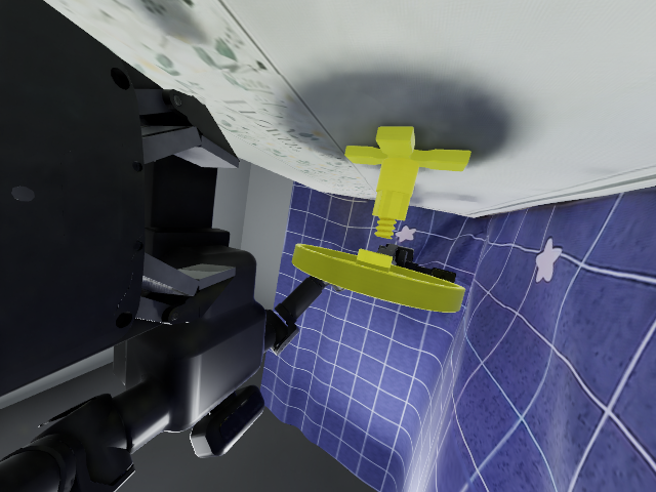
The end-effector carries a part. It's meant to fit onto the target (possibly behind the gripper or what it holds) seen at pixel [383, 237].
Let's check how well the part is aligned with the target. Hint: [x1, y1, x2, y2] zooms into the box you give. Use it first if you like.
[310, 200, 420, 310]
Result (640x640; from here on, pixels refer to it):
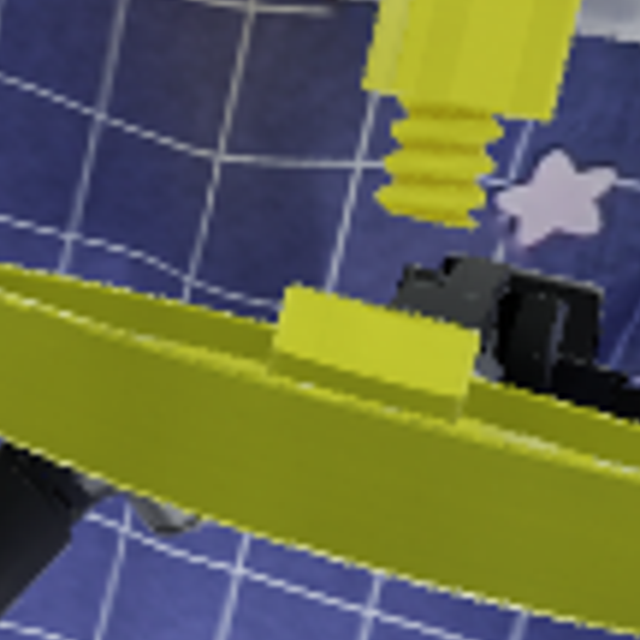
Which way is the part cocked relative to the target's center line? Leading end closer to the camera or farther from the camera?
Farther
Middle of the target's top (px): (429,218)
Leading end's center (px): (383,307)
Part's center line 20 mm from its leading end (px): (359,399)
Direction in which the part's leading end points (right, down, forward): [0.24, -0.97, -0.03]
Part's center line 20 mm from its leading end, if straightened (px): (362,398)
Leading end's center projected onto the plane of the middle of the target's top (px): (404,213)
